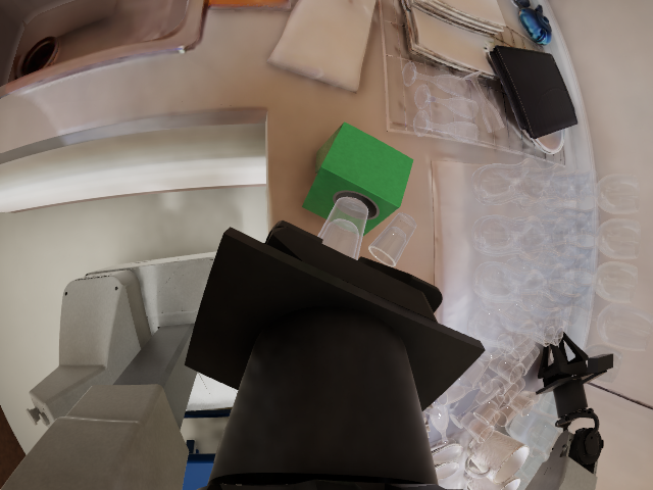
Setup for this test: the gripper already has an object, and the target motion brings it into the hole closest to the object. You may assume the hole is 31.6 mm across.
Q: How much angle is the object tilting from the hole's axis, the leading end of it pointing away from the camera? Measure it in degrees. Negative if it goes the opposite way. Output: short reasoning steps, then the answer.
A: If it were straight, the object would be seen about 60° from end-on
It's seen about 56° from end-on
Its tail end leans 60 - 56 = 4° closer to the camera, so its leading end points farther from the camera
=> 4

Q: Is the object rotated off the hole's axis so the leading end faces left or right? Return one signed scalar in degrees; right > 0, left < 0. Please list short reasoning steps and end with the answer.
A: Leading end at (352, 207)
30 mm back along its center line: (339, 241)
If it were straight, that would be at (338, 242)
The difference has a component of 0.9 px right
At about 1.49 px/mm, that's 0.9 / 1.49 = 0.6 mm
Its tail end leans asin(0.6 / 30) = 1° that way, so its leading end points left
=> -1

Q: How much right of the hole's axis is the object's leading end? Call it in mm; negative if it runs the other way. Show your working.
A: Leading end at (352, 207), hole at (355, 205)
Gap along the axis ≈ 2.2 mm
Pushed straight in, it lands at (353, 204)
Its miss has a component of 2.7 px left
Scale that way ≈ 1.38 px/mm
Offset = 2.7 / 1.38 = 2.0 mm
=> -2.0
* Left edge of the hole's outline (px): (335, 197)
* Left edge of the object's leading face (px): (336, 201)
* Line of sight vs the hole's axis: 59°
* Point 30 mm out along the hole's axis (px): (341, 241)
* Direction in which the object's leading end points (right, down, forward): [0.34, -0.84, 0.43]
